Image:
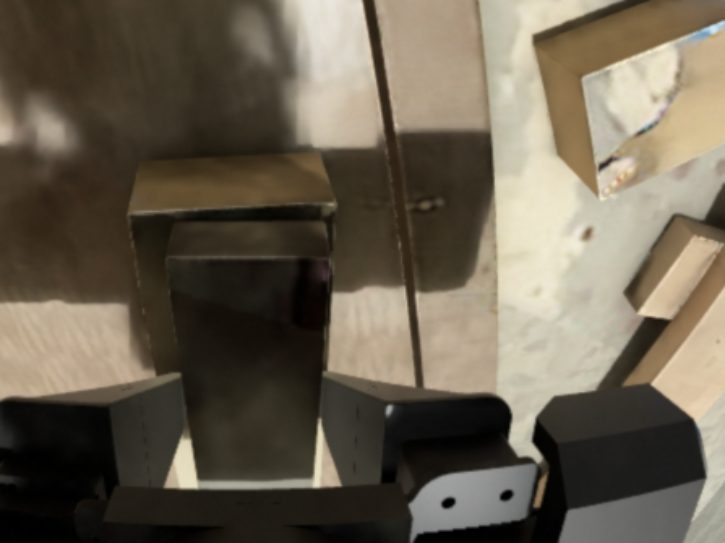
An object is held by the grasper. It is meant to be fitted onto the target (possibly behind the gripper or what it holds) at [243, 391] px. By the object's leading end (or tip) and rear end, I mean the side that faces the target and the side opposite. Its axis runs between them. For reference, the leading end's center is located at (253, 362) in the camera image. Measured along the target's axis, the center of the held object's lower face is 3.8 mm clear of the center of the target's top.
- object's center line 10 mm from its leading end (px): (252, 384)
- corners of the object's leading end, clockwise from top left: (173, 220), (325, 219), (310, 459), (202, 459)
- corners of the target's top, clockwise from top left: (124, 212), (338, 200), (320, 499), (182, 507)
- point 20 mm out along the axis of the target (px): (245, 435)
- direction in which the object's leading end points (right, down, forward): [0.00, -0.51, 0.86]
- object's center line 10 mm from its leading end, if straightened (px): (254, 384)
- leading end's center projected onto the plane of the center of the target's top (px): (252, 354)
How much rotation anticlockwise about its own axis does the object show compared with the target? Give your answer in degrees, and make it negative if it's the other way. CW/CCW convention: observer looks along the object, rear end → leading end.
-1
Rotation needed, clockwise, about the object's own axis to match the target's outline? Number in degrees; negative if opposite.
-1
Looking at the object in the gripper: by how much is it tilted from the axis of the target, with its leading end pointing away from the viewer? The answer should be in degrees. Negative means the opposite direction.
0
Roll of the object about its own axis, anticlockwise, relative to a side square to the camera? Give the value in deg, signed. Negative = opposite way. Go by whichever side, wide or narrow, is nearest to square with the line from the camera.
2
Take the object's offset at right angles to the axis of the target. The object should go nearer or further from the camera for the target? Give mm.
Further, 18.1 mm.
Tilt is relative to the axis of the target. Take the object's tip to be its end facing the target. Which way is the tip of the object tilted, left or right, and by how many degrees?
Right, 4 degrees
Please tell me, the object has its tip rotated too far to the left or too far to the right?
Too far to the right.
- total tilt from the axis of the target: 4°
